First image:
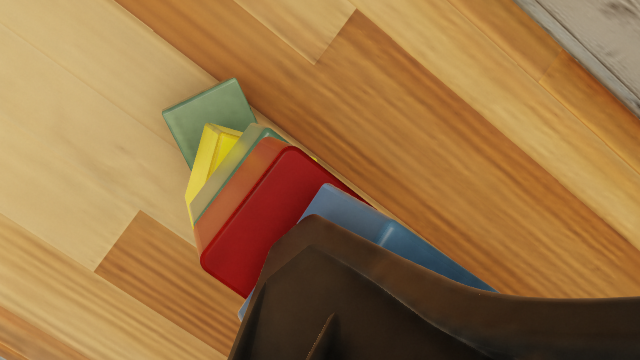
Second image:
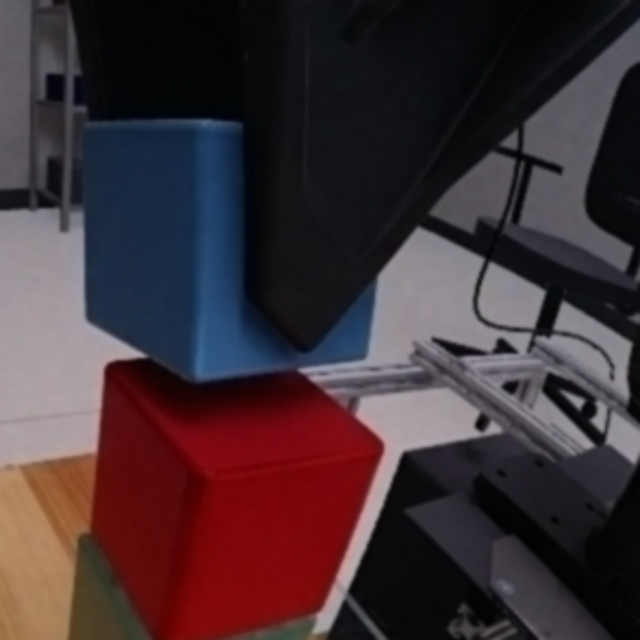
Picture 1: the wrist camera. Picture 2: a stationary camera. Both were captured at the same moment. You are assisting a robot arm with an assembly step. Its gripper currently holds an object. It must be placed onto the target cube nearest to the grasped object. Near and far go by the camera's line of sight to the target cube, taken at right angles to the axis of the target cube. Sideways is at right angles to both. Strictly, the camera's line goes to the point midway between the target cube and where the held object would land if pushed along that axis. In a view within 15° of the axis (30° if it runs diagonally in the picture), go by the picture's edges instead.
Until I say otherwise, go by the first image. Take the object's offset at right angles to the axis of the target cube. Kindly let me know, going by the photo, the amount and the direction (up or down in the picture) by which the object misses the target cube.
Down, 6.4 mm

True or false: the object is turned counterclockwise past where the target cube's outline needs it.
True

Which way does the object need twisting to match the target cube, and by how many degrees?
Clockwise, 3.7°

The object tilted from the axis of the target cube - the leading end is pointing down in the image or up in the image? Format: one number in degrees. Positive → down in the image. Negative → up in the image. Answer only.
-4.1

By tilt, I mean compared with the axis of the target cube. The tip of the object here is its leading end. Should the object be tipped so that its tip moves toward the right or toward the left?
Its tip should move toward the right.

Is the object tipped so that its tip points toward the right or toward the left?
Its tip points toward the left.

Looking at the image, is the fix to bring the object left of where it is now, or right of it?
The fix is to bring it left.

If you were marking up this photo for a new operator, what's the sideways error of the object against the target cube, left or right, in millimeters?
Right, 6.1 mm
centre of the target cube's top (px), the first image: (302, 246)
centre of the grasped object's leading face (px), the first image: (338, 283)
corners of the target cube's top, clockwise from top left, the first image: (289, 139), (405, 230), (314, 349), (192, 264)
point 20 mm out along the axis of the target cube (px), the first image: (327, 273)
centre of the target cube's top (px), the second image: (243, 399)
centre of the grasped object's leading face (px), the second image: (222, 339)
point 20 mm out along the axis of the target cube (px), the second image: (270, 251)
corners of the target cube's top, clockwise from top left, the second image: (97, 359), (270, 345), (396, 447), (201, 479)
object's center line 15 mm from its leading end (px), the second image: (228, 231)
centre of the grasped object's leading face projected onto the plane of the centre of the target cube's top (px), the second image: (217, 368)
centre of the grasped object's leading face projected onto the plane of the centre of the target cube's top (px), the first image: (333, 277)

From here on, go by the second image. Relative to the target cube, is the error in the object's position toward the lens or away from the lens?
Away from the lens

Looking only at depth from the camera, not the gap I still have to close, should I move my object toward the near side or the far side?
Toward the near side.
